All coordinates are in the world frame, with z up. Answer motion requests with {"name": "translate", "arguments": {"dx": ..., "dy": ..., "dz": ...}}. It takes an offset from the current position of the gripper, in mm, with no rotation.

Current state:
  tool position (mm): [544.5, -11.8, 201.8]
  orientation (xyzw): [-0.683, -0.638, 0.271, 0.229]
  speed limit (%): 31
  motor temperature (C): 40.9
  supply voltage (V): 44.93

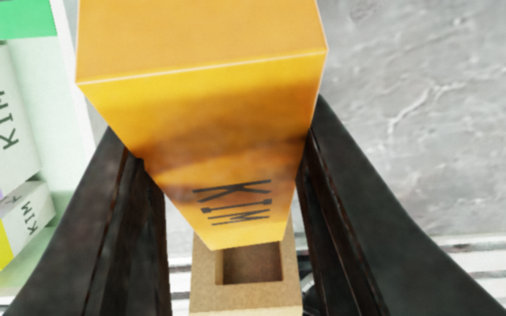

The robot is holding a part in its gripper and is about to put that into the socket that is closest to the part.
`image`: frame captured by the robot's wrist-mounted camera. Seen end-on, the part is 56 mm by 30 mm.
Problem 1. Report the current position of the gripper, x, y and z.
[544.5, -11.8, 201.8]
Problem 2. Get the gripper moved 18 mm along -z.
{"name": "translate", "arguments": {"dx": 0.0, "dy": 0.0, "dz": -18.0}}
